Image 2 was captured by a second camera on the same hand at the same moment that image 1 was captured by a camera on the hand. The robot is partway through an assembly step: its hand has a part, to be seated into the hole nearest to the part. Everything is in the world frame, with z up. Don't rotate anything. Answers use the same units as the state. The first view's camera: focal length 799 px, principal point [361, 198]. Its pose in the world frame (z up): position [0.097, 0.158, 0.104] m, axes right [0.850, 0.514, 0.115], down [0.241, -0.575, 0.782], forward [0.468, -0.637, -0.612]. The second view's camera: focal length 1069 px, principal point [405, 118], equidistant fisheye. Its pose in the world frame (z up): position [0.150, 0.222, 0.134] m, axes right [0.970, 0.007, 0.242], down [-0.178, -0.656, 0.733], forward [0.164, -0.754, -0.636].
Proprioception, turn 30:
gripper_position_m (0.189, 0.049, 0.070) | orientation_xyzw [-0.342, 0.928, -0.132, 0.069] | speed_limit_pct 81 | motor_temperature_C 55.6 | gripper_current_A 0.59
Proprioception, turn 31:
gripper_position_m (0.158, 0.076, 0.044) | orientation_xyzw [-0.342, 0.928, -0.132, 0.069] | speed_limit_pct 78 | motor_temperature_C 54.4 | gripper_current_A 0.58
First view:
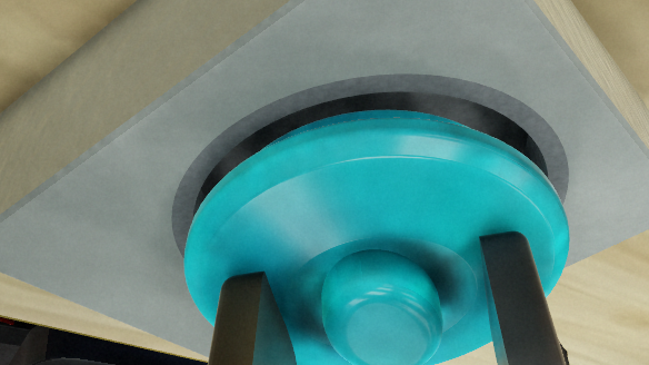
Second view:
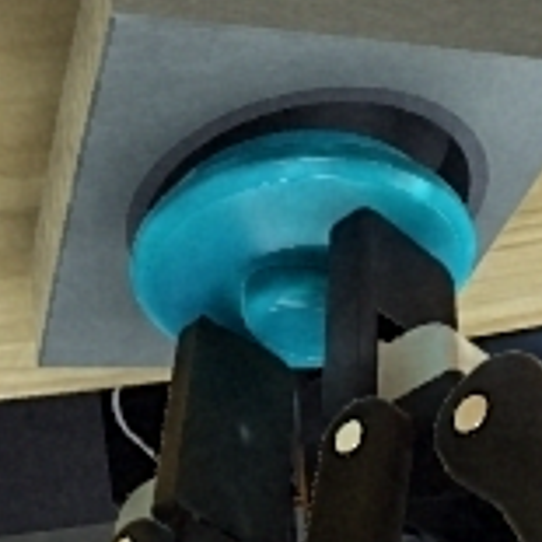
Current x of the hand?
0.158 m
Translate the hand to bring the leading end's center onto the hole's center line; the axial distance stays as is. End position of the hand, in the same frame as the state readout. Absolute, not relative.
(0.160, 0.073, 0.044)
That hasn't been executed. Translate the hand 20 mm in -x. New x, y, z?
(0.138, 0.076, 0.044)
